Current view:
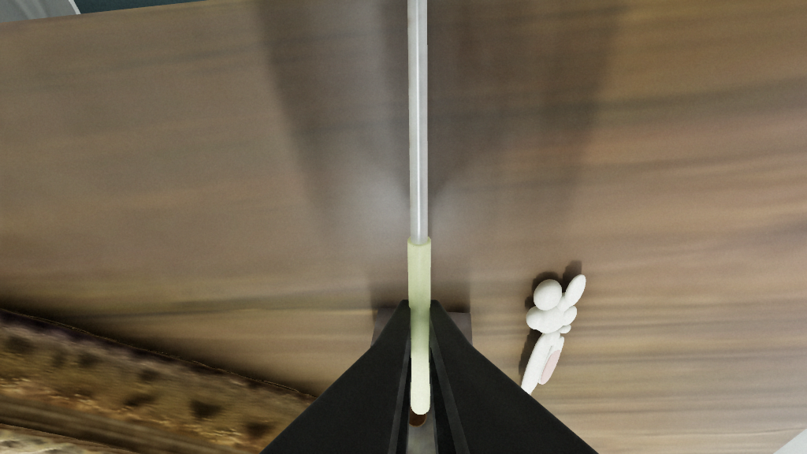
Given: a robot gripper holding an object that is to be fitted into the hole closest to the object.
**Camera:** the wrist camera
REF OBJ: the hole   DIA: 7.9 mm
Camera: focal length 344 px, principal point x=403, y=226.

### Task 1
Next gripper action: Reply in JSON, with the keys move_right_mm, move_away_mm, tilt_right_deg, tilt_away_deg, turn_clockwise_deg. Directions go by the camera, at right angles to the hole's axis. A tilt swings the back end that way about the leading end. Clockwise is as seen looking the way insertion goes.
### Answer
{"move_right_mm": -1.8, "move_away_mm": 0.2, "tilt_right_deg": 0, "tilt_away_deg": -4, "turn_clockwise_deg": 0}
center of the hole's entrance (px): x=415, y=415
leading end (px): x=420, y=408
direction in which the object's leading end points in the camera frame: [0.03, 0.84, 0.54]
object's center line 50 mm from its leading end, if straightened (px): x=419, y=326
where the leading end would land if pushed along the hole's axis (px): x=420, y=416
